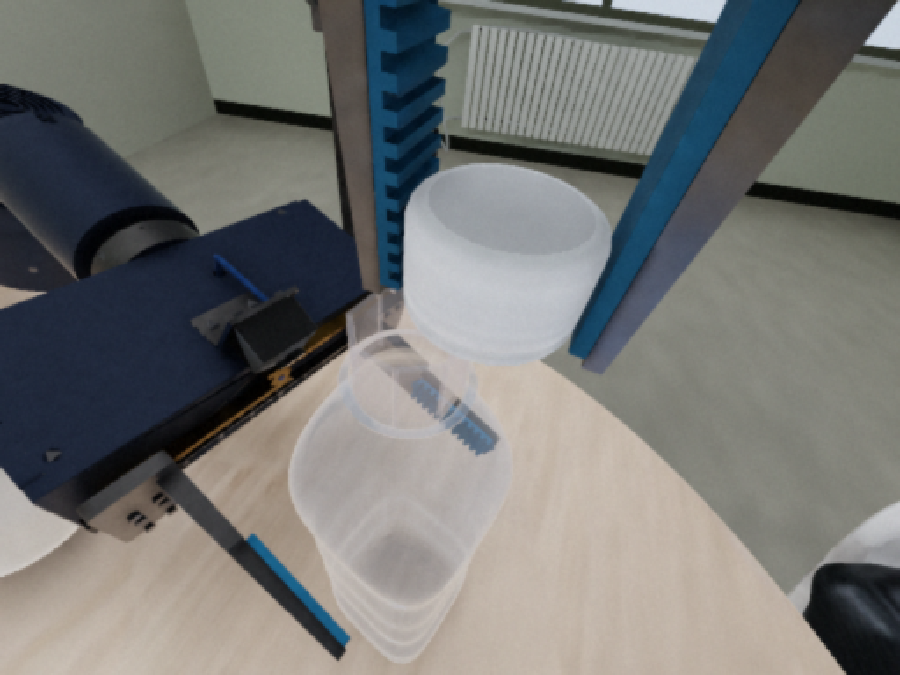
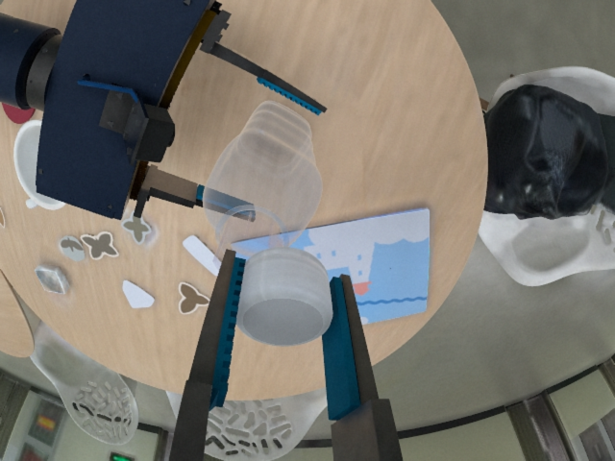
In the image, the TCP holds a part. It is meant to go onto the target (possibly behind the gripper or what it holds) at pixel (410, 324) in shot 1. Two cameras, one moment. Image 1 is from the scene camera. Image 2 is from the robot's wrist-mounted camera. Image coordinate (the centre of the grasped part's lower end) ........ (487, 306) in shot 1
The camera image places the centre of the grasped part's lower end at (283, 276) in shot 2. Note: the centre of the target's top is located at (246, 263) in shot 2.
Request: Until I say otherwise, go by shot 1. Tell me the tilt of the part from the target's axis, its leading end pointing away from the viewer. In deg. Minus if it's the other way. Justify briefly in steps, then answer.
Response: If it were straight, the part would be seen about 51° from end-on
It's seen about 48° from end-on
Its tail end leans 51 - 48 = 3° toward the viewer, so its leading end points away from the viewer
Final answer: +3
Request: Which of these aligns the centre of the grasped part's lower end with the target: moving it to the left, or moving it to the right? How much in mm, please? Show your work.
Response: Leading end at (487, 306), target at (410, 324)
Gap along the axis ≈ 7.6 mm
Pushed straight on, it lands at (481, 334)
Its miss has a component of 71.7 px to the right
Scale that way ≈ 4.77 px/mm
Offset = 71.7 / 4.77 = 15.0 mm
Final answer: left, 15.0 mm
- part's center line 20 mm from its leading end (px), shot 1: (509, 214)
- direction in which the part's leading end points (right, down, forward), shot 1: [-0.10, 0.67, 0.74]
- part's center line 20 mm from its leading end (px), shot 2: (282, 319)
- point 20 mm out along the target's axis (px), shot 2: (239, 300)
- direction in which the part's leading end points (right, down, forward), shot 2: [-0.04, -0.59, 0.81]
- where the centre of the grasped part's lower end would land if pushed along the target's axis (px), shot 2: (284, 264)
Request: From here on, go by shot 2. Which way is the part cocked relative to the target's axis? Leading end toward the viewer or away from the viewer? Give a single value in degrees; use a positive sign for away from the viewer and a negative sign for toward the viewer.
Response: -3
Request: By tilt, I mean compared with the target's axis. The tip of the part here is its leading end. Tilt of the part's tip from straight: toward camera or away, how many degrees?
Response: Toward, 3°
